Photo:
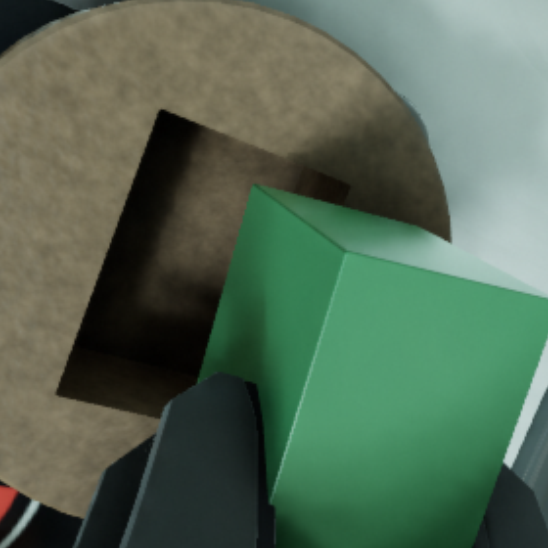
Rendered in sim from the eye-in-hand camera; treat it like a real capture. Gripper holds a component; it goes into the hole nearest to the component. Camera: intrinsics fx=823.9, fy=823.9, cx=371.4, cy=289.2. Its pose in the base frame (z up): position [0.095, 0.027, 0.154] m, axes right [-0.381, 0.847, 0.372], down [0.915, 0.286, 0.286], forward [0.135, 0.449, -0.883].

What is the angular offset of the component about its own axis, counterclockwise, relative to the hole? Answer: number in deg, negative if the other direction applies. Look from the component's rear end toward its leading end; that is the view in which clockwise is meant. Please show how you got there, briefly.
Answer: Across its leading end, its midline runs from (265, 452) to (339, 205)
Matched to the hole, that would run from (253, 449) to (352, 209)
So it's rolled about 6° counterclockwise
So: 6
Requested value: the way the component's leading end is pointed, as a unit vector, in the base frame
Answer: [0.00, 0.00, -1.00]
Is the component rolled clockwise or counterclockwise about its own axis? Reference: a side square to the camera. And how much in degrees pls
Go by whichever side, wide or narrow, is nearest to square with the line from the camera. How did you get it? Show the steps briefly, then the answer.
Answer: Across its leading end, its midline runs from (265, 452) to (339, 205)
Square to the camera, that would run from (200, 421) to (400, 245)
So it's rolled about 35° counterclockwise
So: counterclockwise, 35°
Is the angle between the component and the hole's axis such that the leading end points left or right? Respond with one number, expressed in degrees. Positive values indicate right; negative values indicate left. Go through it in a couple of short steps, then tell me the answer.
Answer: Leading end at (301, 332)
30 mm back along its center line: (380, 421)
If it were straight, that would be at (381, 420)
The difference has a component of 0.7 px left
At about 8.35 px/mm, that's 0.7 / 8.35 = 0.1 mm
Its rear end leans asin(0.1 / 30) = 0° that way
So: 0
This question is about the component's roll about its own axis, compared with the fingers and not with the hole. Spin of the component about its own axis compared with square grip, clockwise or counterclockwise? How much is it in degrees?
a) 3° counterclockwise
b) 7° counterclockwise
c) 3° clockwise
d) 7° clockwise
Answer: b
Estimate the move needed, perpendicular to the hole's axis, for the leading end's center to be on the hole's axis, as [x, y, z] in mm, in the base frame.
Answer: [-1.9, -14.8, 0.0]
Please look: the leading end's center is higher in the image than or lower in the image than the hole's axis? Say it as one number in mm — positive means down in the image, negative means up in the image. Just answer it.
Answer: 7.8
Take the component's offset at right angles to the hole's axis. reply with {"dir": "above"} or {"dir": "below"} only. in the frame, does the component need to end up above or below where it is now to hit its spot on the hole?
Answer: {"dir": "above"}
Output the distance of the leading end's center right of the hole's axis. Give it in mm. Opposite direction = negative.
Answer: 12.7
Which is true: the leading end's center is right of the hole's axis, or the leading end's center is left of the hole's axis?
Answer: right
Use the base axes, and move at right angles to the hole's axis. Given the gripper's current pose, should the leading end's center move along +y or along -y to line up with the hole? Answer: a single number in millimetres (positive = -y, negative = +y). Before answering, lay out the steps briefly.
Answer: Move right ≈ -12.7 mm, along [-0.41, 0.91, 0.00]
Move down in the image ≈ -7.8 mm, along [0.91, 0.41, 0.00]
y: -12.7 × 0.91 + -7.8 × 0.41 = -14.8 mm
So: 14.8
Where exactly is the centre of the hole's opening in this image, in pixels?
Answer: (207, 286)
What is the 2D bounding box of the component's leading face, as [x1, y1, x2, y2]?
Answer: [179, 182, 419, 460]
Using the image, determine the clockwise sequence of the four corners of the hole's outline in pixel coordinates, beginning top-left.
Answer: (159, 108), (351, 184), (248, 438), (54, 395)
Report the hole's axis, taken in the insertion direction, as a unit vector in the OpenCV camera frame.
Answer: [-0.37, -0.29, 0.88]
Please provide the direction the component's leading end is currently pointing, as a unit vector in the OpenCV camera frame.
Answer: [-0.37, -0.29, 0.88]
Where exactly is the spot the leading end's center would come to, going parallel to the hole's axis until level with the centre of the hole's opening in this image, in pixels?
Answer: (297, 327)
